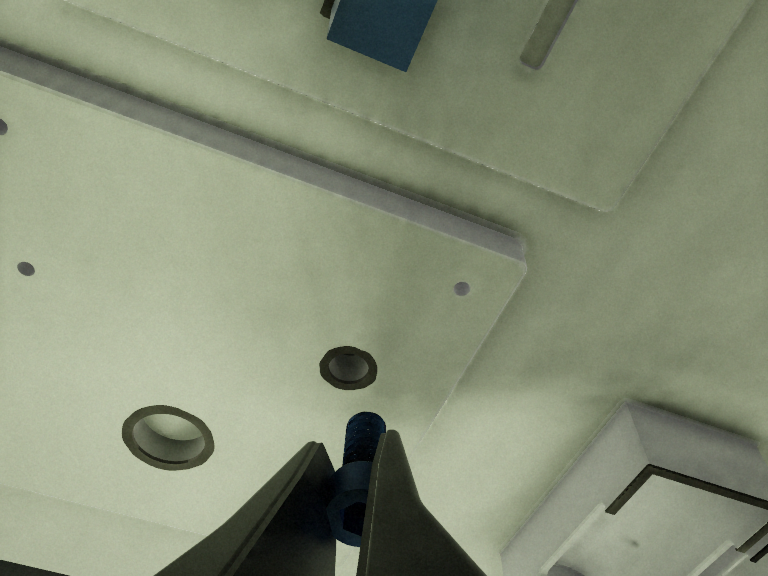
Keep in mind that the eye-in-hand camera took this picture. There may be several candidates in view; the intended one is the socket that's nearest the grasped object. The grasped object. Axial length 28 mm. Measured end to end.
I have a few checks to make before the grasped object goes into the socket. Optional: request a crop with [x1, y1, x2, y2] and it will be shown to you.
[200, 236, 540, 576]
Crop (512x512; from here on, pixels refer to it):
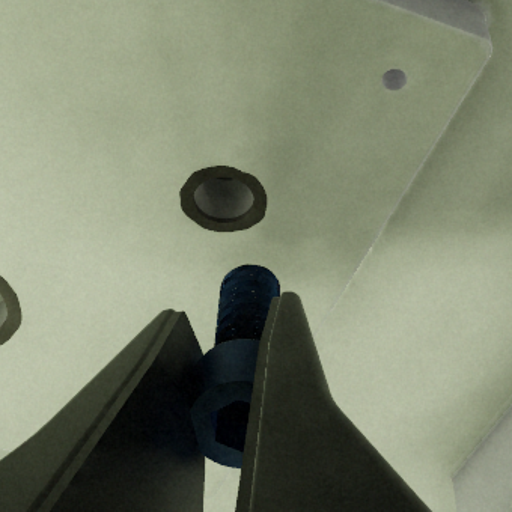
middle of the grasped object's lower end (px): (250, 287)
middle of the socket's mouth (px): (223, 200)
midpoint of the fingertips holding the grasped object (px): (231, 322)
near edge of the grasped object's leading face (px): (252, 261)
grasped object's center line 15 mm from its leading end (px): (246, 354)
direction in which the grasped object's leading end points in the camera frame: [0.01, -0.38, 0.92]
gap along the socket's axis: 12.2 mm
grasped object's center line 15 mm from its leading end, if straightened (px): (246, 373)
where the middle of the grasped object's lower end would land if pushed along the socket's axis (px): (253, 227)
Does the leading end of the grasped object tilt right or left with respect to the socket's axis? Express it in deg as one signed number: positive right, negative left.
+1
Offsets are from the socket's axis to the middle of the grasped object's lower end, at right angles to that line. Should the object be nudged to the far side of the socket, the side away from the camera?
No
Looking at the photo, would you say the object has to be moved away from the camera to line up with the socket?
No
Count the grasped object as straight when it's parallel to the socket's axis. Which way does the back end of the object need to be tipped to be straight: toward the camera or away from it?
The back end needs to be tipped away from the camera.
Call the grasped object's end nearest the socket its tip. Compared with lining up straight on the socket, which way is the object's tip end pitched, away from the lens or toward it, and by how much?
Away from the lens, 12°
